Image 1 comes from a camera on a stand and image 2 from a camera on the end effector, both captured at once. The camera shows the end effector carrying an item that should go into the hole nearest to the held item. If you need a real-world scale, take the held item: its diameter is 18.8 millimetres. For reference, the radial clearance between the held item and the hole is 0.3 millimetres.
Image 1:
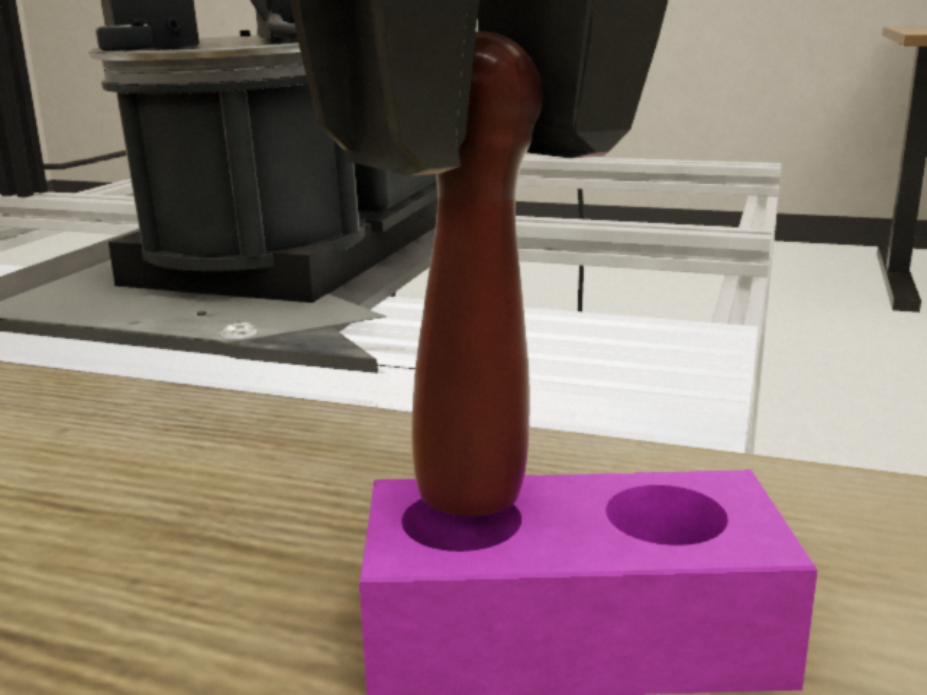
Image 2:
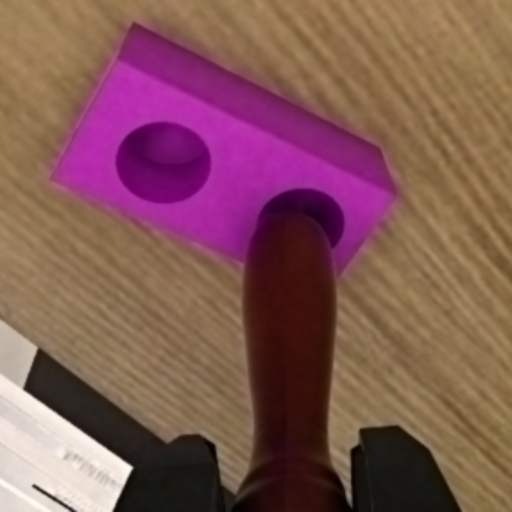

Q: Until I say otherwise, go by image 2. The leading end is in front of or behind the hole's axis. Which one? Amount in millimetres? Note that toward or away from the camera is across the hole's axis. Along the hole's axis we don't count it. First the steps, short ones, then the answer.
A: Image 2: leading end at (288, 242), hole at (300, 226)
Image 1: leading end at (468, 494), hole at (461, 518)
Let g be the gap along the axis, d the offset away from image 2's camera, and s the offset to the right in image 2
s ≈ -2.9 mm
In image 2 it looks 3.0 mm out along the axis: 0.59 g + 0.81 d + 0.01 s = 3.0
In image 1 it looks 3.9 mm out along the axis: 0.86 g + 0.4 d - 0.3 s = 3.9
Solving: g = 2.7 mm, d = 1.8 mm
=> behind, 1.8 mm
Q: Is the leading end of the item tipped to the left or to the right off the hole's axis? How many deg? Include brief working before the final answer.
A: Leading end at (288, 242)
50 mm back along its center line: (290, 453)
If it were straight, that would be at (308, 449)
The difference has a component of 18.4 px to the left
At about 6.7 px/mm, that's 18.4 / 6.7 = 2.7 mm
Its tail end leans asin(2.7 / 50) = 3° that way, so its leading end points to the right
=> right, 3°
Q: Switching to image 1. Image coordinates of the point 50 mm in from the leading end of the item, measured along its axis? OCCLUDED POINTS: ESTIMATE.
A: (476, 189)
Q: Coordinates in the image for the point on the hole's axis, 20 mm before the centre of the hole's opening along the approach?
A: (459, 405)
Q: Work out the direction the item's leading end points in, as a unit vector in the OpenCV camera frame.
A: [-0.02, 0.95, 0.30]
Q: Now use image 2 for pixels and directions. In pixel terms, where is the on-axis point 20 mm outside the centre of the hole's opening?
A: (308, 288)
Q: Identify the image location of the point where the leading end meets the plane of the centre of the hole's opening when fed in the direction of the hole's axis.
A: (288, 234)
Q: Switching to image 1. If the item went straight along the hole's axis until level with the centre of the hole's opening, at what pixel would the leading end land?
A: (469, 508)
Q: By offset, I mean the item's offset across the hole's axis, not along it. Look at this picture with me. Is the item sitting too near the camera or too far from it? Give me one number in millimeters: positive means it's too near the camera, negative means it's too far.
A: -3.2 mm
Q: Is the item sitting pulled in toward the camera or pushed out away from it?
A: Pushed out away from the camera, 3.2 mm.
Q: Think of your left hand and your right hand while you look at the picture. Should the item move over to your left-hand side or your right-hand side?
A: It should move over to the left-hand side.
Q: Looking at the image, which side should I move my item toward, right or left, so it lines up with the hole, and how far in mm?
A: Left, 1.2 mm
